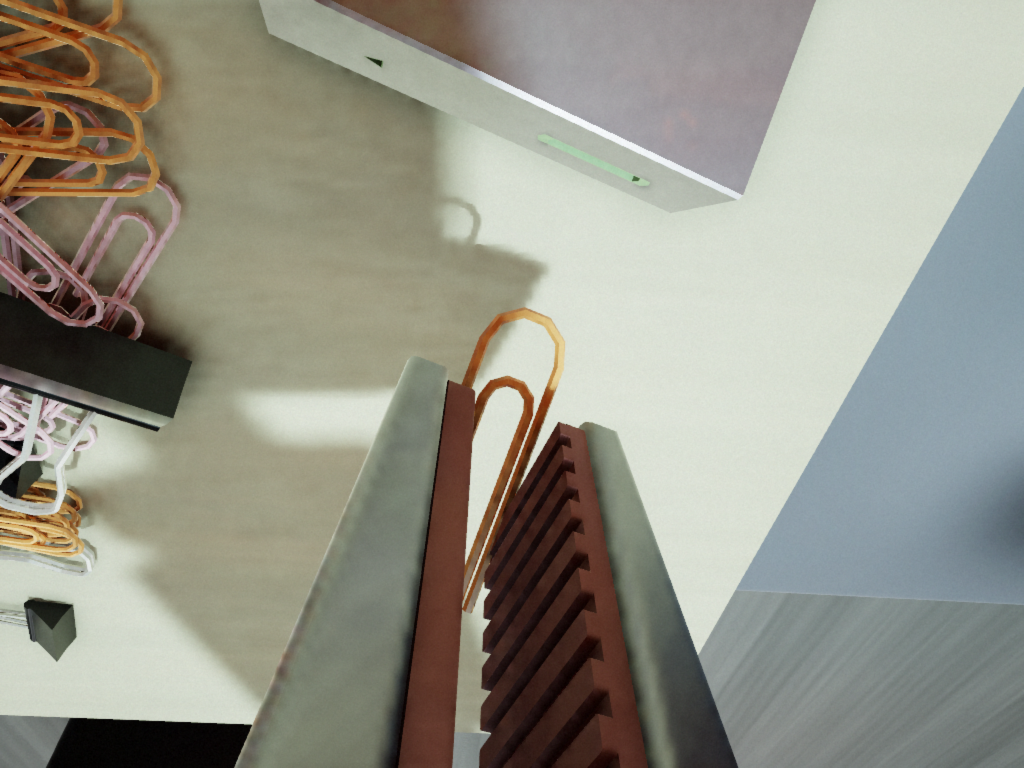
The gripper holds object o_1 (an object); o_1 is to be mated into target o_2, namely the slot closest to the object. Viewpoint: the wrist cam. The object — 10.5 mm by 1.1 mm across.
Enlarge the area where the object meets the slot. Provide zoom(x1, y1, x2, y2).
zoom(270, 40, 790, 560)
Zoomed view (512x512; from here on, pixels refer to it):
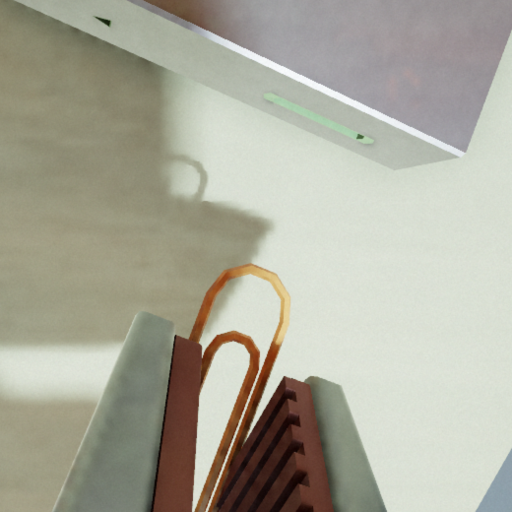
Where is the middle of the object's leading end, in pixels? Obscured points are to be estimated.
[263, 268]
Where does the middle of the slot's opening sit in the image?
[319, 119]
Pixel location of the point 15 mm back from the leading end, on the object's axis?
[217, 390]
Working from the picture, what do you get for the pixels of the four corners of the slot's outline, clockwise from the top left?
[271, 100], [277, 96], [367, 137], [358, 140]
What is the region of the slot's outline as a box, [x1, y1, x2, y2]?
[271, 96, 367, 140]
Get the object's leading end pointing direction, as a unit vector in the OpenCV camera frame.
[0.35, -0.94, 0.01]
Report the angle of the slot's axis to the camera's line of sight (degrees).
74.1
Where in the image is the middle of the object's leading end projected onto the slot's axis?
[265, 269]
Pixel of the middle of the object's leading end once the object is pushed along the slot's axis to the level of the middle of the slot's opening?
[318, 114]
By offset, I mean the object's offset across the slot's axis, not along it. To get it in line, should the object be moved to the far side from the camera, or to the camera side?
To the far side from the camera, 1.6 mm.
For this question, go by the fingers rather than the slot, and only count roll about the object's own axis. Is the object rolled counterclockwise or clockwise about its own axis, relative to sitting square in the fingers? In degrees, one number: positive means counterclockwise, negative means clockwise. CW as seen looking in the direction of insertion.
0.4
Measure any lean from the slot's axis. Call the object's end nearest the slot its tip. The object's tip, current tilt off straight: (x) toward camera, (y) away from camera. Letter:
y
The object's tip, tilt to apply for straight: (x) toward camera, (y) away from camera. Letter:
x
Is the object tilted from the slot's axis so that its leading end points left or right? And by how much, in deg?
1.0° right
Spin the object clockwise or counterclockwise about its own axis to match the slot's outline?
clockwise
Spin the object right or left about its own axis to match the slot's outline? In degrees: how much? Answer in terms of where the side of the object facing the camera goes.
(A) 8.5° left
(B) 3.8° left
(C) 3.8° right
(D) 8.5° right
C
